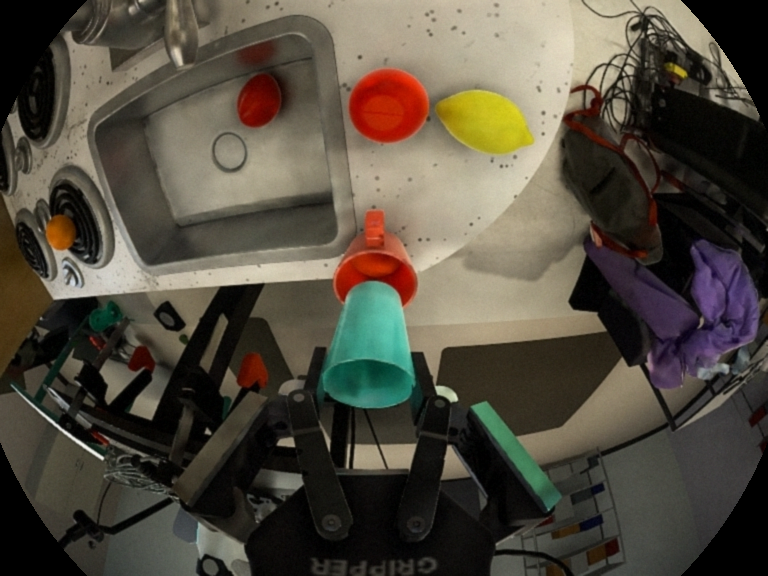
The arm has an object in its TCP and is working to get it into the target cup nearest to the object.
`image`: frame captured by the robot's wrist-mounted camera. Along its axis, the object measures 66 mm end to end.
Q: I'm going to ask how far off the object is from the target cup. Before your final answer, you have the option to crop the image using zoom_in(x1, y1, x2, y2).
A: zoom_in(300, 230, 510, 440)
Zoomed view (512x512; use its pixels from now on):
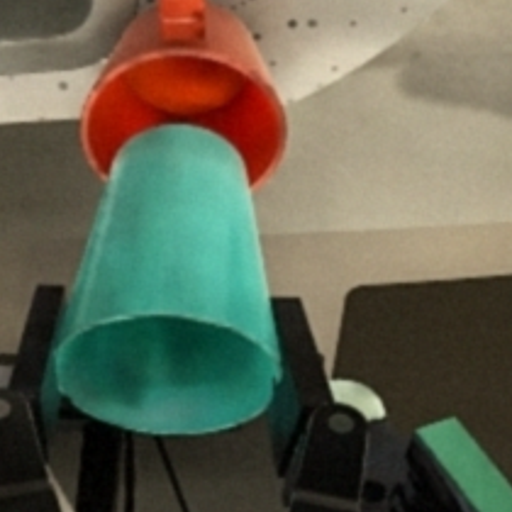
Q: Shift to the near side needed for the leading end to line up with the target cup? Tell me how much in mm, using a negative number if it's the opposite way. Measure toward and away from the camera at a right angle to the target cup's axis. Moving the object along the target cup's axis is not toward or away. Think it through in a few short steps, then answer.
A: Leading end at (179, 175), target cup at (183, 138)
Gap along the axis ≈ 10.2 mm
Pushed straight in, it lands at (180, 151)
Its miss has a component of 13.5 px to the far side
Scale that way ≈ 2.74 px/mm
Offset = 13.5 / 2.74 = 4.9 mm
So: 4.9
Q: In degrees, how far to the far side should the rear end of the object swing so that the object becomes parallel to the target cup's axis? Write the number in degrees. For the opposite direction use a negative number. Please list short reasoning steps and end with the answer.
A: If it were straight, the object would be seen about 42° from end-on
It's seen about 42° from end-on
Its rear end leans 42 - 42 = 0°
So: 0
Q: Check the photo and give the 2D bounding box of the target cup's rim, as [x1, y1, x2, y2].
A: [87, 56, 279, 207]
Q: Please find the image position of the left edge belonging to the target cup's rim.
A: (87, 133)
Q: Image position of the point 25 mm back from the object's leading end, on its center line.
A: (175, 242)
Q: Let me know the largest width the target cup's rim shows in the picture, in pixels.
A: 192
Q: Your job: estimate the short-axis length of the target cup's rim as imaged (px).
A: 150
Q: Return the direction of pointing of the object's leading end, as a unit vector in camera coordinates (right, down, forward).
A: [0.01, -0.63, 0.78]
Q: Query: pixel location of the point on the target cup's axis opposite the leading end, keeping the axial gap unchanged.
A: (182, 162)
